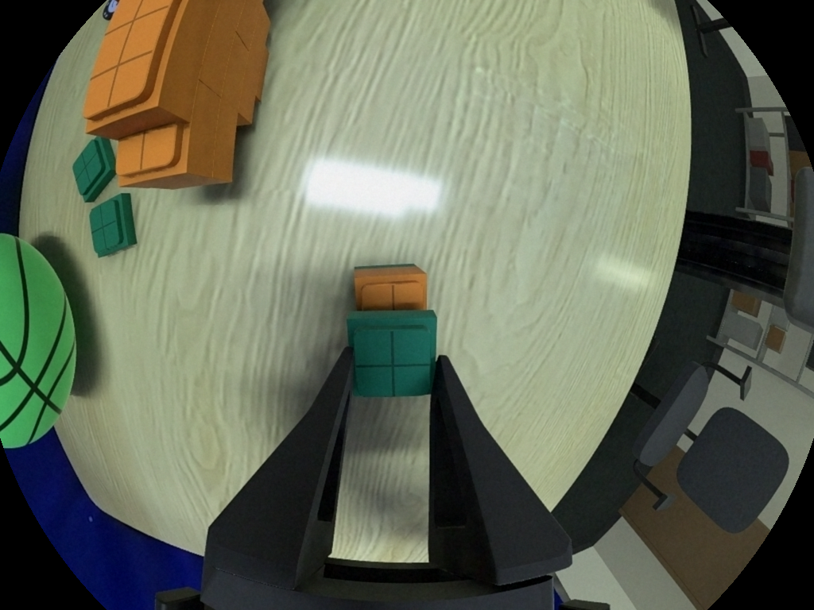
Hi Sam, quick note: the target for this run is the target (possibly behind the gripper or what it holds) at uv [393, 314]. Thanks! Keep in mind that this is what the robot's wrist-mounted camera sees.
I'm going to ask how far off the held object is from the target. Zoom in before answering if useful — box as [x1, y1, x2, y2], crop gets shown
[300, 250, 460, 410]
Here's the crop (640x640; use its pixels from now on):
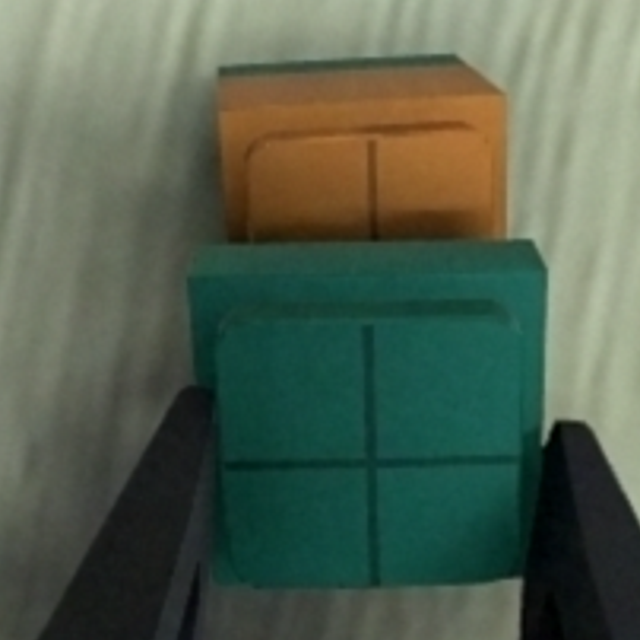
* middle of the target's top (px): (374, 256)
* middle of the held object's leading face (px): (370, 396)
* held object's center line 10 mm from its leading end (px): (371, 441)
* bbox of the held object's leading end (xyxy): [200, 238, 533, 537]
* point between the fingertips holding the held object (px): (381, 436)
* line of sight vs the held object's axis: 23.9°
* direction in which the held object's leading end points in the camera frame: [-0.05, -0.26, 0.96]
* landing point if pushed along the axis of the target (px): (352, 337)
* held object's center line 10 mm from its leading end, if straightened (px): (385, 444)
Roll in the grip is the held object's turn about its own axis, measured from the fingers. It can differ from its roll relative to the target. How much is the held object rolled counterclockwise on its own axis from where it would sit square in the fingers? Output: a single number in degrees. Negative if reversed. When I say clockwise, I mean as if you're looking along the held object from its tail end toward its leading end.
7.2
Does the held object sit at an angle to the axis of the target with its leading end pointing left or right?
right
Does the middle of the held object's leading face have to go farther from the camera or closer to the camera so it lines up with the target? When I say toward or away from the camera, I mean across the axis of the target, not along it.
closer
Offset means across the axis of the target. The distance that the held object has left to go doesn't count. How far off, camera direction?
8.1 mm too far from the camera.
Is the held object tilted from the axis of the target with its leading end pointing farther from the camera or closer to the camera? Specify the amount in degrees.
4.0° farther
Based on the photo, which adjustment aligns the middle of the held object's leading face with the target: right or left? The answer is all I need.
right
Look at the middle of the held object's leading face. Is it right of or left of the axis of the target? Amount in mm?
5.2 mm left
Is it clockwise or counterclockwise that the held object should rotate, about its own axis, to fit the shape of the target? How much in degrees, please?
0.8° counterclockwise
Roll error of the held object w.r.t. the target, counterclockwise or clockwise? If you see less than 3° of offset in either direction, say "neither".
neither
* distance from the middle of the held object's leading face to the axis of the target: 9.6 mm
